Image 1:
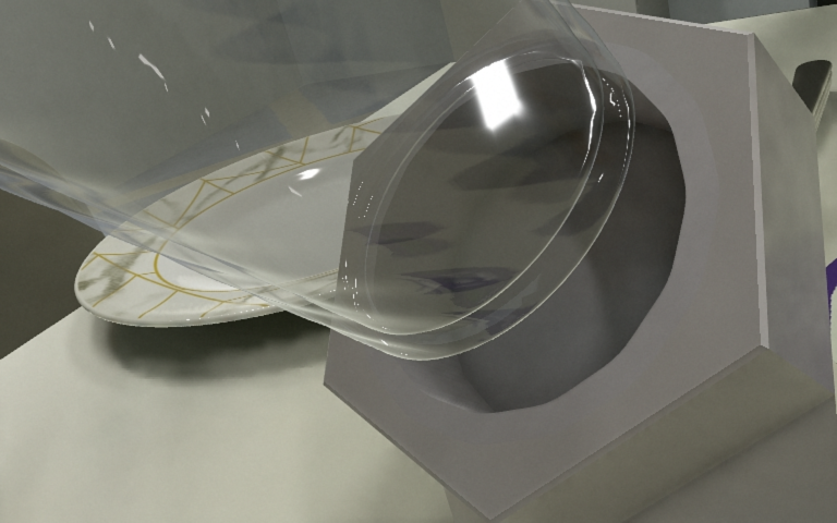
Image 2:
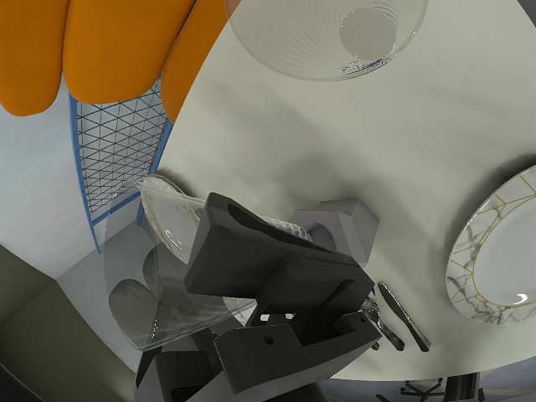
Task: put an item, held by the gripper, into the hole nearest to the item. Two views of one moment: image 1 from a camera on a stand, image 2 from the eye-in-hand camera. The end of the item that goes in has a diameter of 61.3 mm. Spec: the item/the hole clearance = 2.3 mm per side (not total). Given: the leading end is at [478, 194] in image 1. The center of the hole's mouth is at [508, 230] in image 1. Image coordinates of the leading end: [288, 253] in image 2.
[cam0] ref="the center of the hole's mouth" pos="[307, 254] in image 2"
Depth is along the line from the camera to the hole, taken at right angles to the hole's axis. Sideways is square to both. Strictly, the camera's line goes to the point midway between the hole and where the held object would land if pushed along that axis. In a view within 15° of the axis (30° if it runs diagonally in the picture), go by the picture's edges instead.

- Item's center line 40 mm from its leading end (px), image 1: [279, 38]
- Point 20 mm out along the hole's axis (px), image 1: [439, 188]
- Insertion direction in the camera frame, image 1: [0.64, 0.32, 0.70]
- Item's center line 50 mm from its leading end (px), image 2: [252, 257]
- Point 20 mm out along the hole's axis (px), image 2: [293, 253]
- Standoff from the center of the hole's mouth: 19.1 mm
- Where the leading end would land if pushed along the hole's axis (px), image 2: [300, 255]
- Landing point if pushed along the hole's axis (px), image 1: [544, 235]
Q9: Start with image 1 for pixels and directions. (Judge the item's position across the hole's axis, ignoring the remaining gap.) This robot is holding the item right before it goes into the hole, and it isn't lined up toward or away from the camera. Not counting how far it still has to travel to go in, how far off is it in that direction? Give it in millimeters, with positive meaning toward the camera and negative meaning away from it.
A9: +7.6 mm
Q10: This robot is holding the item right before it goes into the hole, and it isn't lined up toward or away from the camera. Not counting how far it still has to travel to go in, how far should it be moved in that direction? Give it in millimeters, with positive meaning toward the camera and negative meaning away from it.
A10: -7.6 mm
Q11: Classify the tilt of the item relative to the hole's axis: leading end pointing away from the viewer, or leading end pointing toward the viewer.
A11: Toward
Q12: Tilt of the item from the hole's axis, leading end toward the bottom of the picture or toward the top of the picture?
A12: Down
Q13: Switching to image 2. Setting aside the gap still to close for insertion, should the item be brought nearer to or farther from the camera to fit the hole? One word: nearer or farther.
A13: nearer
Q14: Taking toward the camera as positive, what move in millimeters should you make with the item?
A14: 7.9 mm
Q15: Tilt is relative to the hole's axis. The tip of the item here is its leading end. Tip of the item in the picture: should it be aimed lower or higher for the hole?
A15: lower
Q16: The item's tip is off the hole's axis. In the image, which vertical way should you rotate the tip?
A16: Down
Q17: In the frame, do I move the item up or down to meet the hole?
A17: up
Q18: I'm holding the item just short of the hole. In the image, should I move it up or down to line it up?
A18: up
